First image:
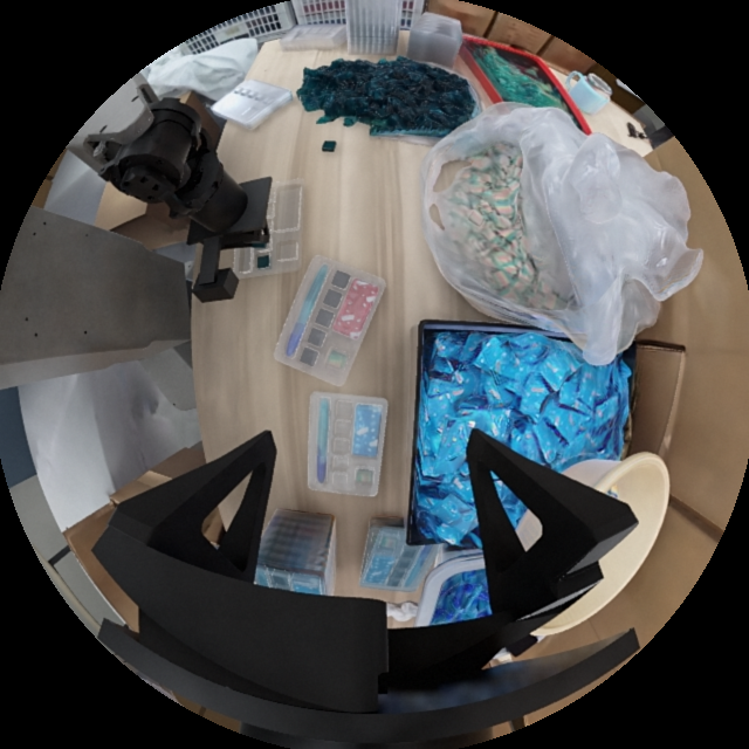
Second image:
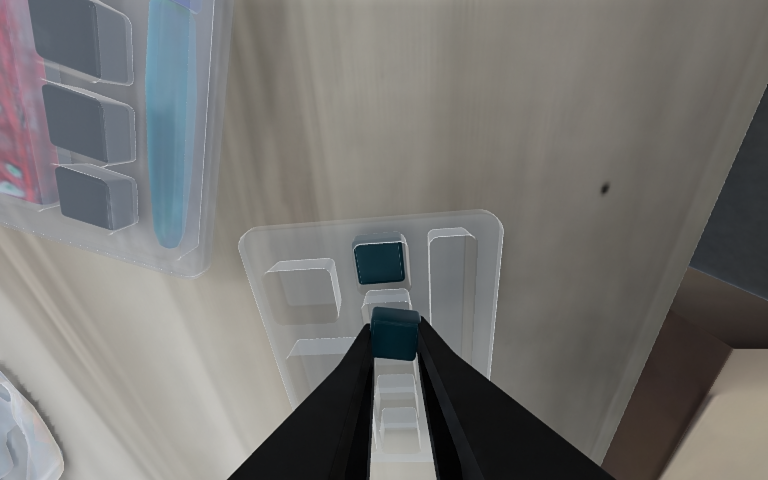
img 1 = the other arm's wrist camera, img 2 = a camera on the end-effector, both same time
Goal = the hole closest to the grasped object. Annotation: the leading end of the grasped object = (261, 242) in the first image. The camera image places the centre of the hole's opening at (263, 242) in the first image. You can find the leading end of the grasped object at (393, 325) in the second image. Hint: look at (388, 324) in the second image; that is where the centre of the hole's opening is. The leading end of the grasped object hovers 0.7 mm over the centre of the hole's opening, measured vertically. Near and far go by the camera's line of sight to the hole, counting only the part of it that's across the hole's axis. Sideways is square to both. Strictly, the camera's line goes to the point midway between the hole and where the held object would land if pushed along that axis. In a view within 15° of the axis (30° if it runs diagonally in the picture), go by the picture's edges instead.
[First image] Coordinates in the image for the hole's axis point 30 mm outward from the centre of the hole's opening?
(254, 235)

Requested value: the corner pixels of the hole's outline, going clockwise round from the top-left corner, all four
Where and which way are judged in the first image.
(256, 236), (270, 234), (269, 248), (255, 251)

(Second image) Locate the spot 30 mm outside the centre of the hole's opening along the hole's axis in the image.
(386, 387)

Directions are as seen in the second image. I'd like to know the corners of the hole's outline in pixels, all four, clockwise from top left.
(360, 304), (412, 301), (414, 343), (366, 345)

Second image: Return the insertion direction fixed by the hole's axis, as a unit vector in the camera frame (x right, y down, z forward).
[0.03, -0.38, 0.93]

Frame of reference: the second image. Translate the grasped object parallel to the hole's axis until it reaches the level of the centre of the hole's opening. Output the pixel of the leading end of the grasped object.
(393, 324)

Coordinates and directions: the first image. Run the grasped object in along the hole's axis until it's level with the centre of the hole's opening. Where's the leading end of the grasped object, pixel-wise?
(261, 242)

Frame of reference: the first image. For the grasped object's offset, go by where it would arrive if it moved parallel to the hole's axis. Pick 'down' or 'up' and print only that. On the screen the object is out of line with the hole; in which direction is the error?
down

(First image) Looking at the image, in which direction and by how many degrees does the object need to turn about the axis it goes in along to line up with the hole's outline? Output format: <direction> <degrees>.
counterclockwise 11

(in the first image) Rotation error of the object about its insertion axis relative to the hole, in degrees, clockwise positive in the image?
+11

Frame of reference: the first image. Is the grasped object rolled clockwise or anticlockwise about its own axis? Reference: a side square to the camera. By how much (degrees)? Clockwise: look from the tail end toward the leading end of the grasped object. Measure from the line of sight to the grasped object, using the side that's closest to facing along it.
30° anticlockwise

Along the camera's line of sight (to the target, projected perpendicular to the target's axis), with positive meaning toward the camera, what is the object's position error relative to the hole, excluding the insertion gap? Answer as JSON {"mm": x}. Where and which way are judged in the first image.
{"mm": -1.9}

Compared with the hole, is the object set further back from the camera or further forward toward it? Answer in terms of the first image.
Further back

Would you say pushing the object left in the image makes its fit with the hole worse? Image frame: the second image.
No

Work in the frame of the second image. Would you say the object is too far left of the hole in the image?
No
